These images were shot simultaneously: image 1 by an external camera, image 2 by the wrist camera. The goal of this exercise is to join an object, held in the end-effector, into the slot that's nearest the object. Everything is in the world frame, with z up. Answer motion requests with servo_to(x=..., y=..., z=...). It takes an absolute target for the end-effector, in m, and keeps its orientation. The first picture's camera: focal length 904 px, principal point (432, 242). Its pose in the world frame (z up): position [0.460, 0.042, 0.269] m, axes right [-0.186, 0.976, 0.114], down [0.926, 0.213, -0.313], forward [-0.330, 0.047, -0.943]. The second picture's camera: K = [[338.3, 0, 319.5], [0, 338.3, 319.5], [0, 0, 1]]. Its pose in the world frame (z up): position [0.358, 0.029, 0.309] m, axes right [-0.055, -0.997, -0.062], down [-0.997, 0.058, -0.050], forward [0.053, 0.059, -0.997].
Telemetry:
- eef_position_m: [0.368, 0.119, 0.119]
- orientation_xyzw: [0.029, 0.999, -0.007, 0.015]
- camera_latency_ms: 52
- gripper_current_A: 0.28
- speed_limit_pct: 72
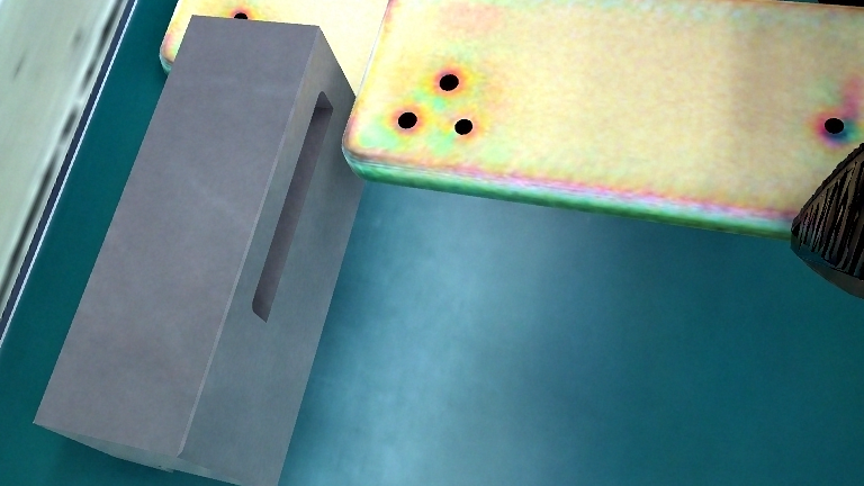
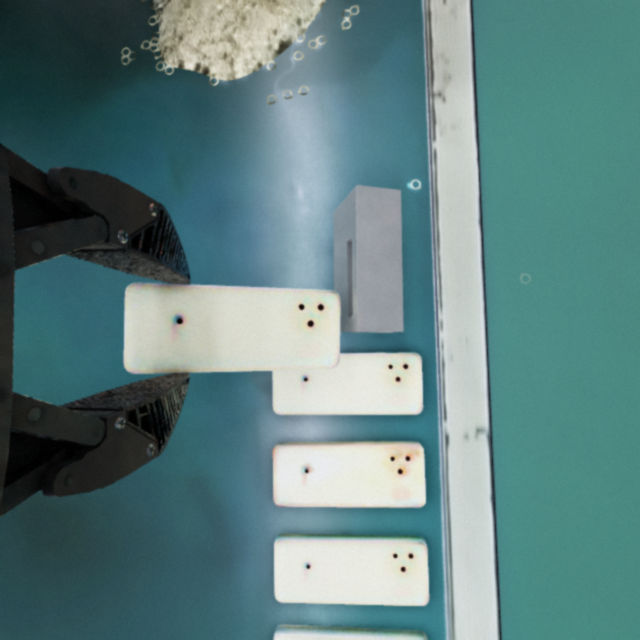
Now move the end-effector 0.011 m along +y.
servo_to(x=0.368, y=0.130, z=0.119)
